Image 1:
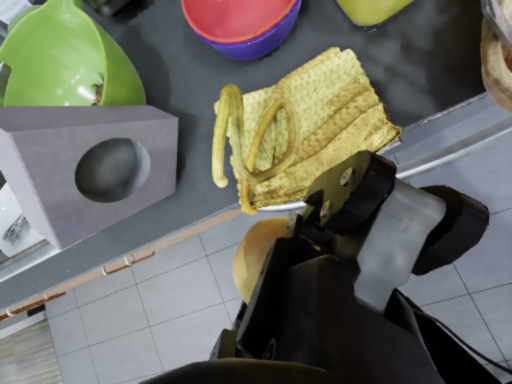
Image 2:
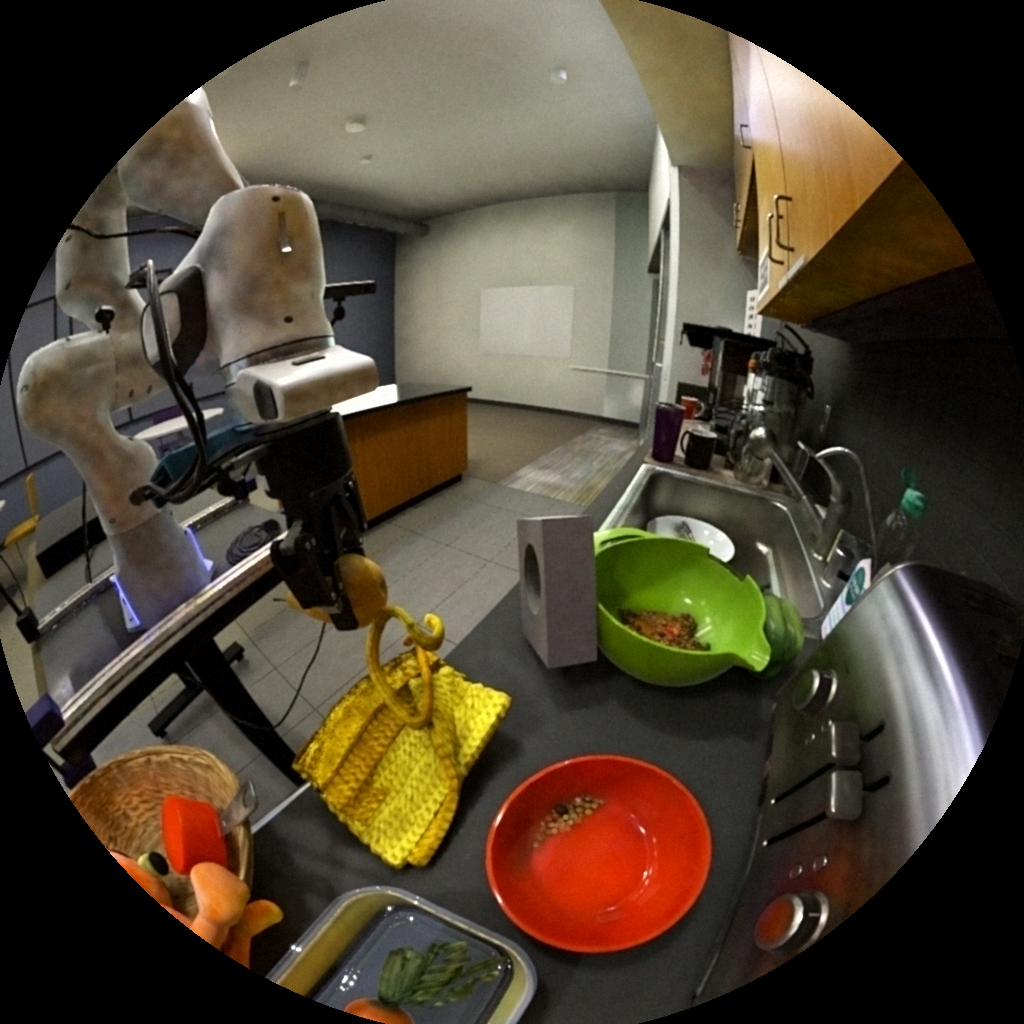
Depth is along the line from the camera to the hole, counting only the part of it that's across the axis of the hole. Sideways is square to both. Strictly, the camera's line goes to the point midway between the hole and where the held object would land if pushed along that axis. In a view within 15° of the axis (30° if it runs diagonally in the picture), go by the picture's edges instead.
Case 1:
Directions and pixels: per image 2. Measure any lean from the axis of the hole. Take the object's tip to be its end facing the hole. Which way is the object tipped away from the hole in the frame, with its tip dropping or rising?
rising

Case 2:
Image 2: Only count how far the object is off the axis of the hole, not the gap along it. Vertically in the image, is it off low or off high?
High

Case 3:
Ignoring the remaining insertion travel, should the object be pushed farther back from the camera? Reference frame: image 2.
Yes.

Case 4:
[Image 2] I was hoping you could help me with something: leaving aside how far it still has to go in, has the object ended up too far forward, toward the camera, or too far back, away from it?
forward

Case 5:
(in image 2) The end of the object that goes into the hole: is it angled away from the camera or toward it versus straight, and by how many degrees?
Toward the camera, 6°

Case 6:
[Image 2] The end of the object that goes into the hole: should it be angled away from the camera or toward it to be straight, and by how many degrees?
Away from the camera, 6°

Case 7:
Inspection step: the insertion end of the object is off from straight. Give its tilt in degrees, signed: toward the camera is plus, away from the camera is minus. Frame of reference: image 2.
6°
